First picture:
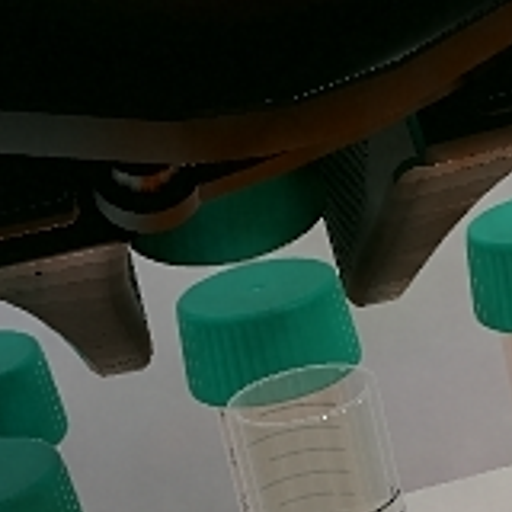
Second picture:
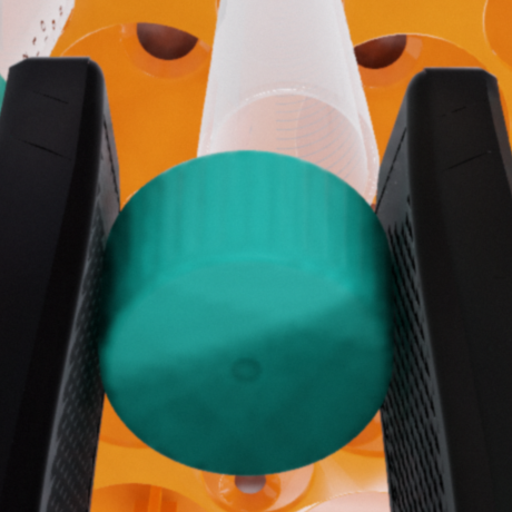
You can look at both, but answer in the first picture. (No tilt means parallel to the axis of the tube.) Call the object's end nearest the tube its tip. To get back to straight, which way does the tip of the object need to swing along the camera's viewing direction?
Toward the camera
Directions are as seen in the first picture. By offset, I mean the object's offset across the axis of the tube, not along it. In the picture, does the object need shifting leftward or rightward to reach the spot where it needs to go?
It needs shifting rightward.
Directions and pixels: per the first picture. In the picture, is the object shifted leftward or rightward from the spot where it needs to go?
It's shifted leftward.
